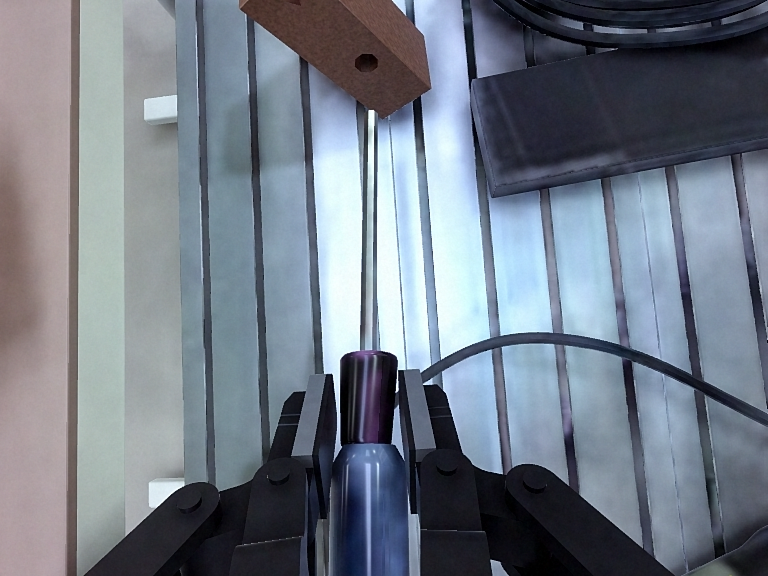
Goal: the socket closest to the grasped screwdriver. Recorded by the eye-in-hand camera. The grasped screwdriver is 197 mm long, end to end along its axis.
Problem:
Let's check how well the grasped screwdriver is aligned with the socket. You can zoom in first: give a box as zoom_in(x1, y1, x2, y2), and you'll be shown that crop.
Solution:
zoom_in(290, 0, 490, 200)
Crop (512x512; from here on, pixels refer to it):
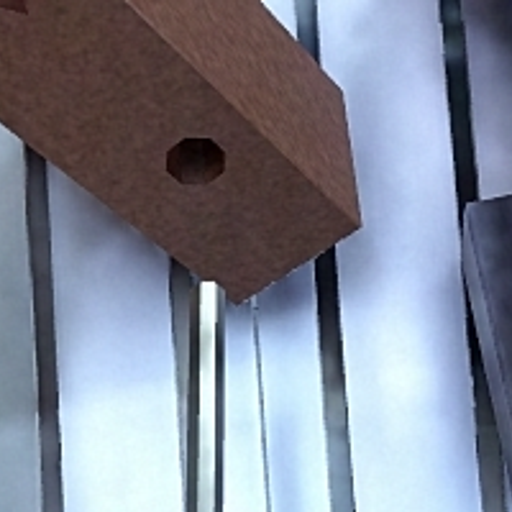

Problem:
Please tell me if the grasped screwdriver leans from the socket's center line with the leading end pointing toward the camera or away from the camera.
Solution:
Away

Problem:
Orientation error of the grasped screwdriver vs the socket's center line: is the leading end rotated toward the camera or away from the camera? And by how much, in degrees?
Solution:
2° away

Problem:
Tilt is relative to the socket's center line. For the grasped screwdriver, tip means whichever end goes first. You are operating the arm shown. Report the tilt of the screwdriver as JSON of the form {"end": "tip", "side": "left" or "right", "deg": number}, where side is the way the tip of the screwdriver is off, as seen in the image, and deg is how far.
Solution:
{"end": "tip", "side": "right", "deg": 4}

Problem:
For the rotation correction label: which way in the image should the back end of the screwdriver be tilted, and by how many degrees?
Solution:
Right, 4°
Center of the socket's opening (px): (195, 162)
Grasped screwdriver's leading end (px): (207, 294)
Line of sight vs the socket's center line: 44°
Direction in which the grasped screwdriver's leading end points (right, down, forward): [0.00, -0.93, 0.37]
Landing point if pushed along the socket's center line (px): (195, 160)
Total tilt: 5°
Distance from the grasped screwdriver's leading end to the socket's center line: 0.4 mm
